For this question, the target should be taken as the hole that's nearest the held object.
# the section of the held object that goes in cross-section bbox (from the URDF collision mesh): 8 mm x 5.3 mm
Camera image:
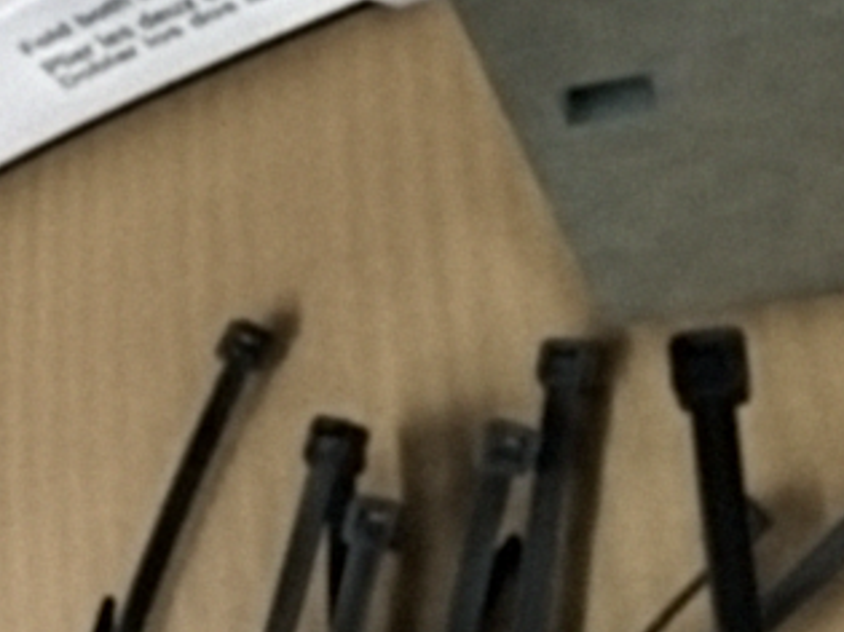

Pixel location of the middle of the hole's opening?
x=607, y=100
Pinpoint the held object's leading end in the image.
x=702, y=333
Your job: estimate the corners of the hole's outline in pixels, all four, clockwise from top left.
x=552, y=90, x=649, y=73, x=661, y=111, x=567, y=127
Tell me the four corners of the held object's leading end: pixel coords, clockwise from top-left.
x=663, y=331, x=736, y=312, x=741, y=335, x=669, y=354
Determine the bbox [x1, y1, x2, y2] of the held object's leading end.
[663, 312, 741, 354]
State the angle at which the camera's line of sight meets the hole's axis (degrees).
54°
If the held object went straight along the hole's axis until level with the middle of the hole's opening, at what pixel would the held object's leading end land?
x=677, y=88
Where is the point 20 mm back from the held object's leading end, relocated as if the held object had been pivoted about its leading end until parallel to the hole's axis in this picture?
x=723, y=526
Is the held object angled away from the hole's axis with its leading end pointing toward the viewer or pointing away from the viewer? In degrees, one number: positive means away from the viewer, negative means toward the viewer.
2
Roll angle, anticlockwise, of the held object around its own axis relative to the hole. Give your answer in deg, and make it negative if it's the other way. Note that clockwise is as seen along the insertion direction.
-2
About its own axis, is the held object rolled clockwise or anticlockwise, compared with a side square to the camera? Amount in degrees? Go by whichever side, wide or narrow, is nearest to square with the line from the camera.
clockwise, 1°
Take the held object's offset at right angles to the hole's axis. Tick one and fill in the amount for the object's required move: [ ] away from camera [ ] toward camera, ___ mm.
Away from camera, 1.0 mm
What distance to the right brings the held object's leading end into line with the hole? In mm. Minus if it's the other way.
-7.3
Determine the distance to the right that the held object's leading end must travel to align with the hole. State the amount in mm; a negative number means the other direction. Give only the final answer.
-7.3
